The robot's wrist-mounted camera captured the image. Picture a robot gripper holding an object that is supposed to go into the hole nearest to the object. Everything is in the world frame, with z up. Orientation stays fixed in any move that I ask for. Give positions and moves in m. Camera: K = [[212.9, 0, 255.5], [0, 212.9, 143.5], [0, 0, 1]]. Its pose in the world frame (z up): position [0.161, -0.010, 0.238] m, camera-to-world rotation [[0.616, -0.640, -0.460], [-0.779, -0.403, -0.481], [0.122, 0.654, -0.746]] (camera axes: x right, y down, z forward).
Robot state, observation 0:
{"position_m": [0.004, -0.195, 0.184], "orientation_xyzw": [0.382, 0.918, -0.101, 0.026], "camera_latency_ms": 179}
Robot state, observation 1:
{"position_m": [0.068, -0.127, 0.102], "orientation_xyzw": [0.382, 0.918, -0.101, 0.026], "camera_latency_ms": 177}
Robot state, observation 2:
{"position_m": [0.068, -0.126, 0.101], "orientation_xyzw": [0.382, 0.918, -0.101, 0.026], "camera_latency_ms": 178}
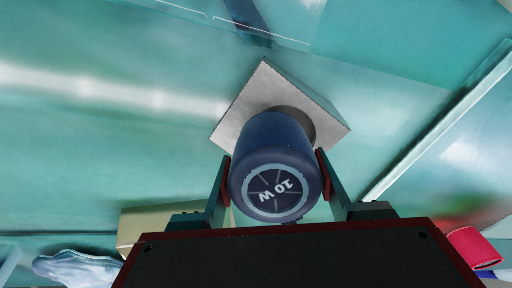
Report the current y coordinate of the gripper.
-0.126
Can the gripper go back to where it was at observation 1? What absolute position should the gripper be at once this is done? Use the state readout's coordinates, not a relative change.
[0.068, -0.127, 0.102]
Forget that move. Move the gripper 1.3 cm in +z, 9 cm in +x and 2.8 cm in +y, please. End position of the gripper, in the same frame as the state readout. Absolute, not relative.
[0.158, -0.098, 0.114]
